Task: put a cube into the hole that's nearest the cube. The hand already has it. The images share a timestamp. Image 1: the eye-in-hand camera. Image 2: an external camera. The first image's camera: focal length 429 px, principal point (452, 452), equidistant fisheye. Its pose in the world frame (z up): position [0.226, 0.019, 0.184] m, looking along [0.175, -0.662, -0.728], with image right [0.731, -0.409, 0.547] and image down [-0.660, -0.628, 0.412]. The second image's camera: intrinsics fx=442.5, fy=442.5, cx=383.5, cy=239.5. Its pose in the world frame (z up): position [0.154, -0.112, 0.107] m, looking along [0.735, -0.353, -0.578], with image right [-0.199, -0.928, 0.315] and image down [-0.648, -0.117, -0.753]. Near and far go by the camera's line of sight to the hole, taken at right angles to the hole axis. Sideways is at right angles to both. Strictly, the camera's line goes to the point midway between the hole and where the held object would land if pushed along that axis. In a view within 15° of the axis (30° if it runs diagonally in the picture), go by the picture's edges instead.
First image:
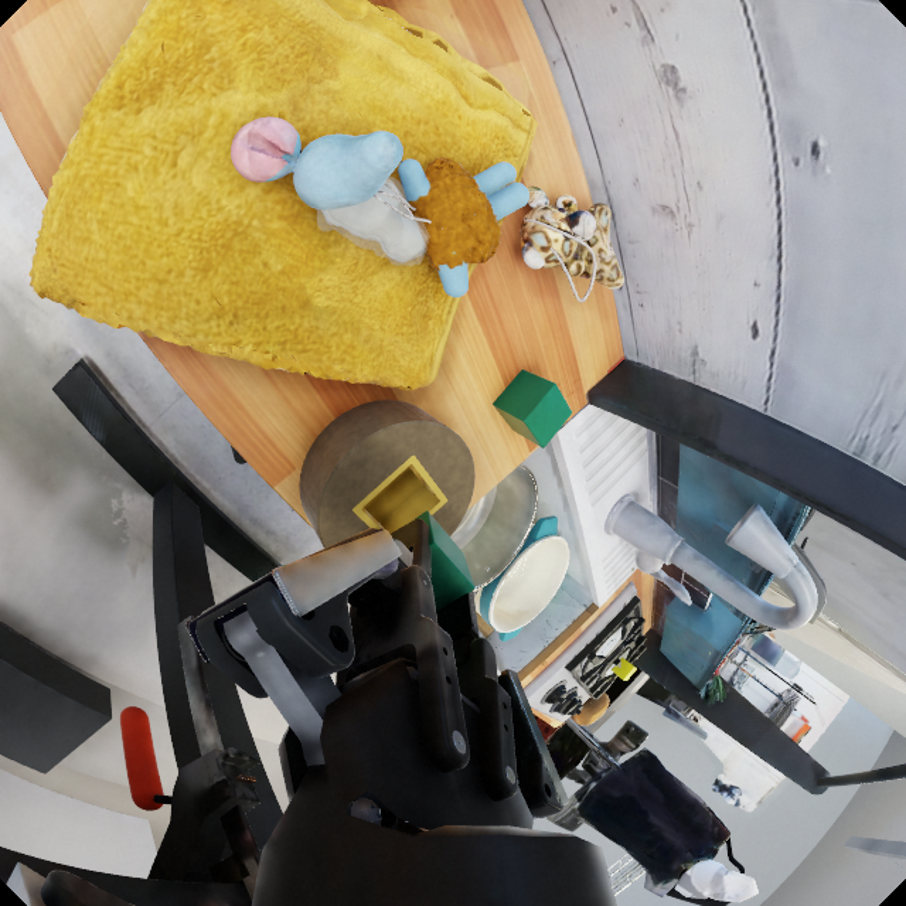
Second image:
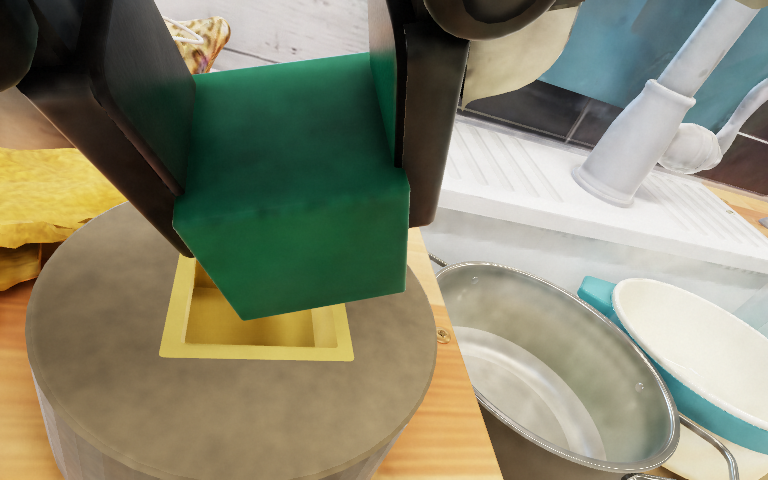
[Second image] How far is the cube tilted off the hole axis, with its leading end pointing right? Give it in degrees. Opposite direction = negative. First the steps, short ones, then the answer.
Leading end at (316, 239)
20 mm back along its center line: (297, 169)
If it were straight, that would be at (343, 149)
The difference has a component of 39.7 px left
At about 6.29 px/mm, that's 39.7 / 6.29 = 6.3 mm
Its rear end leans asin(6.3 / 20) = 18° that way, so its leading end points right
=> +18

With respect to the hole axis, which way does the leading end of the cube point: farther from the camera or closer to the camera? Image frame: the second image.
farther

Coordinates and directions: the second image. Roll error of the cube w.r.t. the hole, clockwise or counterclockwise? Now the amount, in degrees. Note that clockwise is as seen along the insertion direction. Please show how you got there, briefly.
Across its leading end, its midline runs from (240, 252) to (390, 227)
Matched to the hole, that would run from (240, 250) to (391, 229)
So it's rolled about 2° counterclockwise
=> 2° counterclockwise

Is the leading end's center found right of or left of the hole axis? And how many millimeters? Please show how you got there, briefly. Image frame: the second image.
Leading end at (316, 239), hole at (264, 289)
Gap along the axis ≈ 23.3 mm
Pushed straight in, it lands at (293, 318)
Its miss has a component of 35.4 px right
Scale that way ≈ 4.46 px/mm
Offset = 35.4 / 4.46 = 7.9 mm
=> 7.9 mm right

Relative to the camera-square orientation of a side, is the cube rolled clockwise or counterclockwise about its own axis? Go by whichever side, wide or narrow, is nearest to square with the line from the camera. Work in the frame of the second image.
clockwise

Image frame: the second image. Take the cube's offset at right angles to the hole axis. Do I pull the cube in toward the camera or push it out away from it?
Push it out away from the camera, 6.5 mm.

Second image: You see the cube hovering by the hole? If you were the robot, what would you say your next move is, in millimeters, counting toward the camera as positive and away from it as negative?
-6.5 mm
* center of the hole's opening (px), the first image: (403, 505)
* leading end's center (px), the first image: (420, 549)
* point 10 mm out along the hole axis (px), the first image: (412, 515)
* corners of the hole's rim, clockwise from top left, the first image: (361, 509), (411, 463), (440, 501), (395, 542)
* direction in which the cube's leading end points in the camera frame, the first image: [-0.14, -0.30, 0.94]
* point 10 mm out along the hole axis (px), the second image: (271, 258)
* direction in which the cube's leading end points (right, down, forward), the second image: [0.02, 0.54, 0.84]
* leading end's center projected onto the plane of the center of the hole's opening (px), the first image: (397, 522)

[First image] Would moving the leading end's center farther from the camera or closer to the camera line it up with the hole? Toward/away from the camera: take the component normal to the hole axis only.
closer

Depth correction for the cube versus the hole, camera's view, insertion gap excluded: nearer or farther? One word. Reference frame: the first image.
nearer
